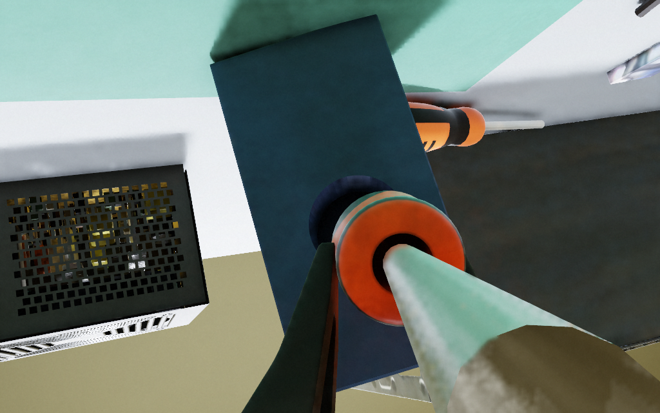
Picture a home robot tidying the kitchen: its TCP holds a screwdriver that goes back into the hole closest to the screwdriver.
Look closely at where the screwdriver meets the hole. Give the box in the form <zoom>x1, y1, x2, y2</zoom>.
<zoom>210, 60, 510, 360</zoom>
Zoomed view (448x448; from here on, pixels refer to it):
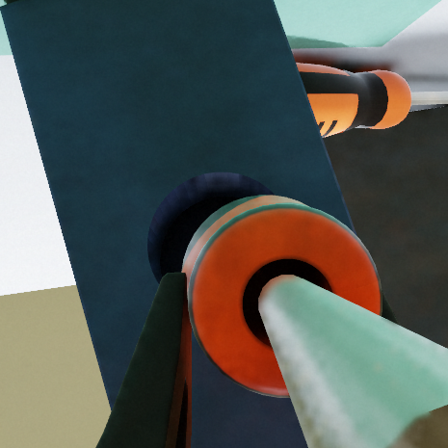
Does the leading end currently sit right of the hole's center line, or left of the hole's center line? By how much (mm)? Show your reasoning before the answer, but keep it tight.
Leading end at [257, 270], hole at [220, 243]
Gap along the axis ≈ 2.4 mm
Pushed straight in, it lands at [257, 272]
Its miss has a component of 37.0 px right
Scale that way ≈ 4.13 px/mm
Offset = 37.0 / 4.13 = 9.0 mm
Answer: Right, 9.0 mm
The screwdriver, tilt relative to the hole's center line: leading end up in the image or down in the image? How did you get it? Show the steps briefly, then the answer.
Leading end at [257, 270]
50 mm back along its center line: [264, 278]
If it were straight, that would be at [257, 234]
The difference has a component of 43.8 px down in the image
At about 5.48 px/mm, that's 43.8 / 5.48 = 8.0 mm
Its rear end leans asin(8.0 / 50) = 9° that way, so its leading end points up in the image
Answer: Up
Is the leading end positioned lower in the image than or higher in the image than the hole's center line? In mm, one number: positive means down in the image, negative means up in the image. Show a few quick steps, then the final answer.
Leading end at [257, 270], hole at [220, 243]
Gap along the axis ≈ 2.4 mm
Pushed straight in, it lands at [257, 272]
Its miss has a component of 28.9 px down in the image
Scale that way ≈ 4.08 px/mm
Offset = 28.9 / 4.08 = 7.1 mm
Answer: 7.1
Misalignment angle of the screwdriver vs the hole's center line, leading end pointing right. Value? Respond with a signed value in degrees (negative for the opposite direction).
-1
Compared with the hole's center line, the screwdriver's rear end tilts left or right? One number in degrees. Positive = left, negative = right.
-1
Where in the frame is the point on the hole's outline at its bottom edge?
[221, 317]
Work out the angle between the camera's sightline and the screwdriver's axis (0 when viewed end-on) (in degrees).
2°
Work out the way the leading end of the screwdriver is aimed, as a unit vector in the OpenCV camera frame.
[0.07, 0.03, 1.00]
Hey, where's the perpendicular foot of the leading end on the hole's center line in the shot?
[220, 242]
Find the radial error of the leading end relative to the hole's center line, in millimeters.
11.4 mm
